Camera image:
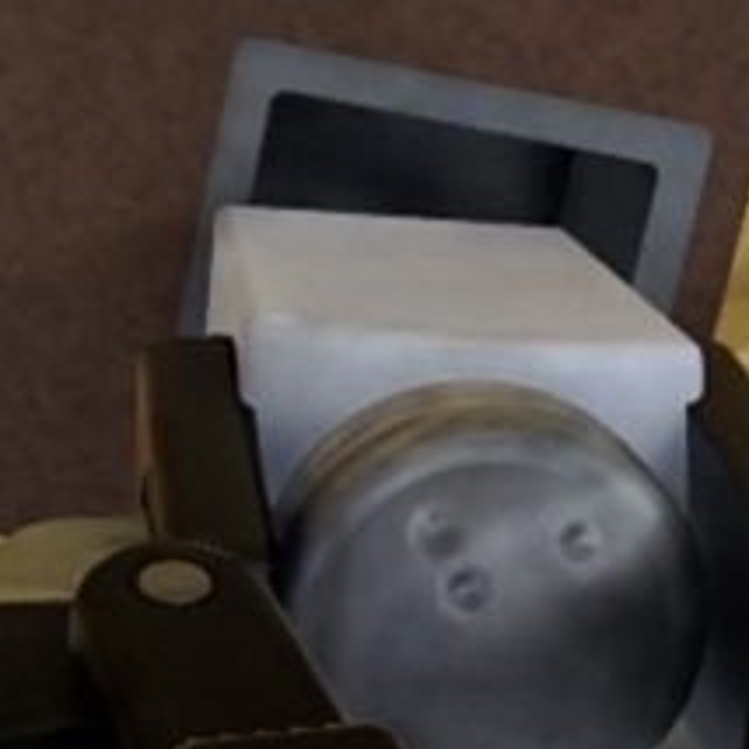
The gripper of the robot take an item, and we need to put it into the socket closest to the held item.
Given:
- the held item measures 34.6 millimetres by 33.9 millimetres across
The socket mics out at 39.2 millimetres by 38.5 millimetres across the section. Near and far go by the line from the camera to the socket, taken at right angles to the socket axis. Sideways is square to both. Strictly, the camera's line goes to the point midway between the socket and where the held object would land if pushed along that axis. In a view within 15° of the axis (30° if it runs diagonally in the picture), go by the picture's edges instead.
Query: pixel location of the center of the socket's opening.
(423, 320)
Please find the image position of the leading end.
(375, 388)
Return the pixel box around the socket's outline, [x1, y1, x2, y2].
[190, 87, 662, 544]
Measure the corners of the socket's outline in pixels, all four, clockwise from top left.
(273, 87), (662, 164), (568, 544), (190, 471)
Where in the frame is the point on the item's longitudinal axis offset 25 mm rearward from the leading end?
(408, 459)
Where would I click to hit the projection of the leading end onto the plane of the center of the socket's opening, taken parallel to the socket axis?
(372, 384)
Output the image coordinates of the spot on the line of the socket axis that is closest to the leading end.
(426, 324)
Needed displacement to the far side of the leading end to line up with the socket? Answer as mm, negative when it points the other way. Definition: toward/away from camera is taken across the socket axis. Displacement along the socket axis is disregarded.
-3.1
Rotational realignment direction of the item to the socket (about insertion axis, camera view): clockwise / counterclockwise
clockwise
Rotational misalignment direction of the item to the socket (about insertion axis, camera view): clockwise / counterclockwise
counterclockwise
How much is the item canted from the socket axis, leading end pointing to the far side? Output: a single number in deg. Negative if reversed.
0.3
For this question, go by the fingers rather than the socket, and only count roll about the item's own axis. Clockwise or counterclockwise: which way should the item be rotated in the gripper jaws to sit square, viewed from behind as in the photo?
Counterclockwise
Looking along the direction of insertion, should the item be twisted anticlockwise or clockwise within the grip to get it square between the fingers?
anticlockwise
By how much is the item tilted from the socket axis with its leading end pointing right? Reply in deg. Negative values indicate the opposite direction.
0.5
